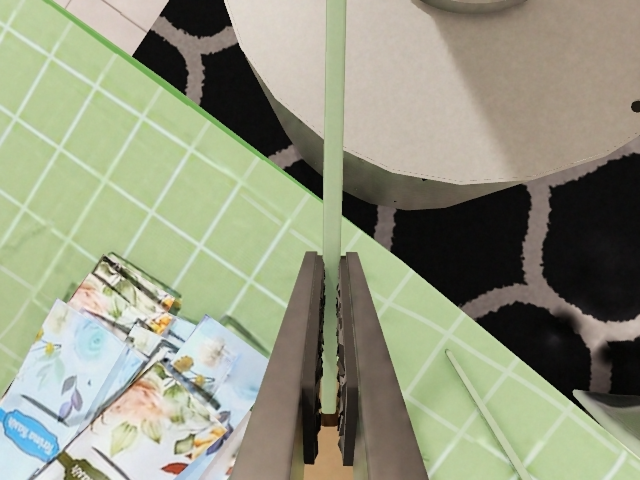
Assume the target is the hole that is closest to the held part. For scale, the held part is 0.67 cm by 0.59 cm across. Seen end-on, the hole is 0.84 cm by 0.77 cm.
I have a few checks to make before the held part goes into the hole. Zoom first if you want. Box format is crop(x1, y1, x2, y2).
crop(280, 350, 380, 450)
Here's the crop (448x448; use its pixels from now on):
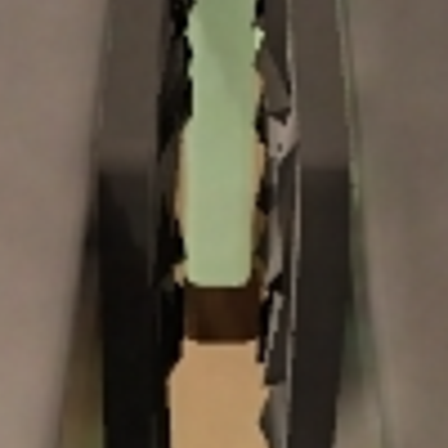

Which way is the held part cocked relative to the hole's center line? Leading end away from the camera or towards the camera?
towards

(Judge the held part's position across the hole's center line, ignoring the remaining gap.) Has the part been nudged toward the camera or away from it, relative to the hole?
Away from it

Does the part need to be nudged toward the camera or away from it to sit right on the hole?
Toward it

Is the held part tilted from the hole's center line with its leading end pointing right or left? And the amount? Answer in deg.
5° left

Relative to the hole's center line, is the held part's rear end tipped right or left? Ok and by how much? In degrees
5° right
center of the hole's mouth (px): (222, 303)
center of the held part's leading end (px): (217, 262)
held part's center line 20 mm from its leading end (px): (220, 133)
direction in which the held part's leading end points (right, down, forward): [0.00, 0.89, 0.45]
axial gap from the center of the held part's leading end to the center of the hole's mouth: 3 mm
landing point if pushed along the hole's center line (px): (219, 277)
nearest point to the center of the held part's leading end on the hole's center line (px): (220, 288)
